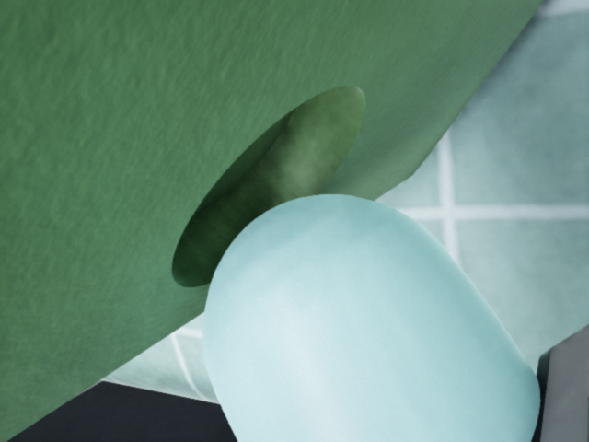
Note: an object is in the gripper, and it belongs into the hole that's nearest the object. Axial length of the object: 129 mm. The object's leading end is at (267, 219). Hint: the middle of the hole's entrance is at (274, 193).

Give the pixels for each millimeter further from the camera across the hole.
2.5
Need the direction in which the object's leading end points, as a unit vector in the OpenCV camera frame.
[-0.51, -0.80, 0.33]
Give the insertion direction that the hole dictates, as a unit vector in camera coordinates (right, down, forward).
[-0.69, -0.68, 0.26]
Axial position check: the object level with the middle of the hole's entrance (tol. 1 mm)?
yes
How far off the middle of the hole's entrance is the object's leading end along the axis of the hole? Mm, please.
0.9 mm
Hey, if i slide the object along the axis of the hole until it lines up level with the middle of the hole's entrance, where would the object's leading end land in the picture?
(262, 215)
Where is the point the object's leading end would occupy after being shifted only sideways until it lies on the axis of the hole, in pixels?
(279, 198)
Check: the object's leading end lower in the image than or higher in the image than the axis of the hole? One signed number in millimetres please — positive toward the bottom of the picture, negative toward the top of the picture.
2.9
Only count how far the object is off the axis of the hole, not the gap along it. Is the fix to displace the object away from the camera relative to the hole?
No
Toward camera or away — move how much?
2.9 mm toward the camera.
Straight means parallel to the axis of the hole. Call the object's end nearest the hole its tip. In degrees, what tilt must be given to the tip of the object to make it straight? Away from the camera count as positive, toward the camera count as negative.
-5°
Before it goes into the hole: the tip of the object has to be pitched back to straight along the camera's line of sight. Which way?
Toward the lens
